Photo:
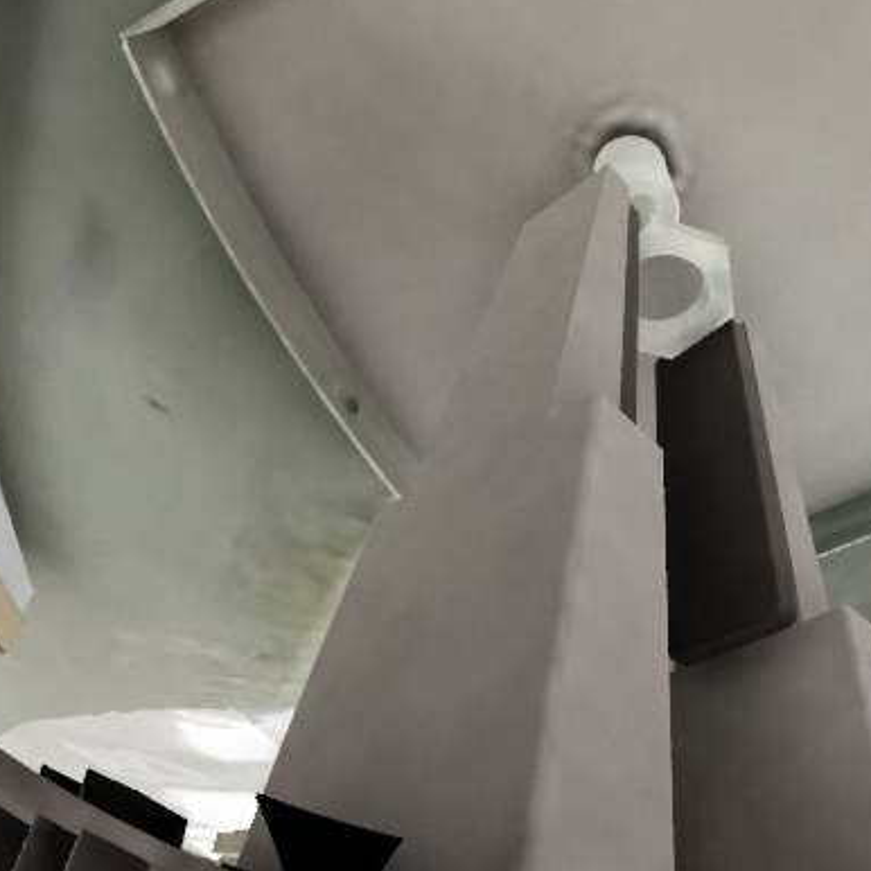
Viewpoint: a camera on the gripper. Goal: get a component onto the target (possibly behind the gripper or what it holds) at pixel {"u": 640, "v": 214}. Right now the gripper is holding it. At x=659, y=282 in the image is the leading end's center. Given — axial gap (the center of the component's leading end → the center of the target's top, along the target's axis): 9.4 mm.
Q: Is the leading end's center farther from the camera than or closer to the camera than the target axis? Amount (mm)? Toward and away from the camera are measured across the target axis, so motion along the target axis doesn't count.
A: farther, 5.5 mm
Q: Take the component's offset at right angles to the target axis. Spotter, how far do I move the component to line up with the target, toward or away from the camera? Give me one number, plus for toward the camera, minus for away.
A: +5.5 mm
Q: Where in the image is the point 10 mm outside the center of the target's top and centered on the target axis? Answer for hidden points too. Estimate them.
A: x=647, y=247
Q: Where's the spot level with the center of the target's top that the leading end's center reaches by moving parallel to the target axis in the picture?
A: x=651, y=248
